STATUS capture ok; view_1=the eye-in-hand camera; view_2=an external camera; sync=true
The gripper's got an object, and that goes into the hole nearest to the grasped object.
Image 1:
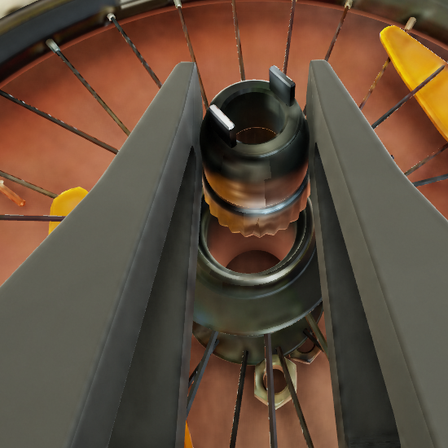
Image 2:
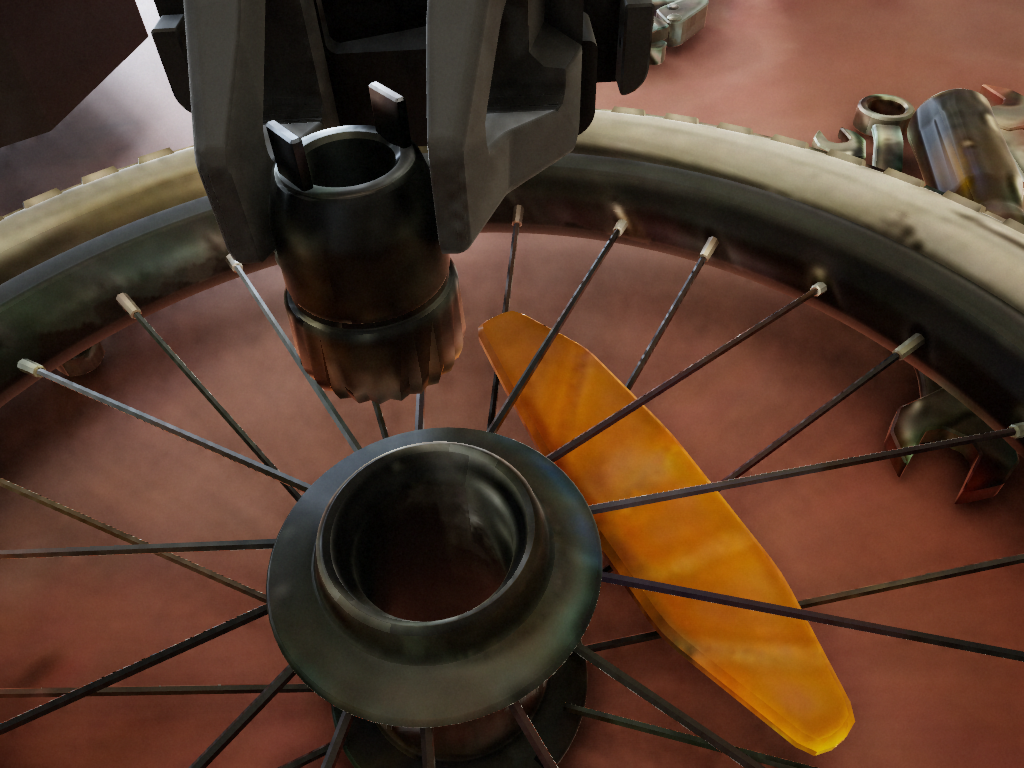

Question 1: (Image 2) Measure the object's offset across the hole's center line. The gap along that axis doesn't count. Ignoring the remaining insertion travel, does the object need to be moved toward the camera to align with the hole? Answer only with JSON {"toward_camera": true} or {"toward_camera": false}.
{"toward_camera": true}
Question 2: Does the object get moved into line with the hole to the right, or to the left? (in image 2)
right
